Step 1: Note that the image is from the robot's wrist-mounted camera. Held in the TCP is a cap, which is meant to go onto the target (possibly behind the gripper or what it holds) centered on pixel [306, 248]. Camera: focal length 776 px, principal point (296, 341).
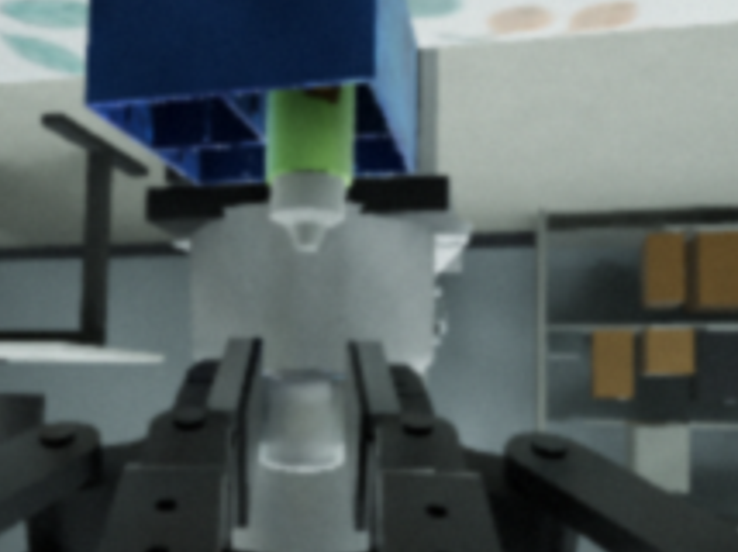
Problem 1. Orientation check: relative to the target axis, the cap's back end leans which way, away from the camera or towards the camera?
Away
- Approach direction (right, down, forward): [0.02, -1.00, 0.07]
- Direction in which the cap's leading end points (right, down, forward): [0.02, -1.00, -0.09]
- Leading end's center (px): (303, 373)
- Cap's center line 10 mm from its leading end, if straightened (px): (302, 422)
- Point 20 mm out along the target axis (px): (304, 346)
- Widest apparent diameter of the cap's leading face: 86 px
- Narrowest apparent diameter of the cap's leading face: 11 px
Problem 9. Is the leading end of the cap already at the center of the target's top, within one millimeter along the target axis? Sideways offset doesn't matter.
No
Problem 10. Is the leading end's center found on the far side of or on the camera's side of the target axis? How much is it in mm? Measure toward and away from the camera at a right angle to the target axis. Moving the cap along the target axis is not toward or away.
Unclear from this view: somewhere between 5.0 mm to the camera's side and 11.0 mm to the far side. I'd look again from closer, or from another side.
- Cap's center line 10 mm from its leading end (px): (302, 421)
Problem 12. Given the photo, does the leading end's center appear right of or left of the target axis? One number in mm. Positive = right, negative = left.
-0.1
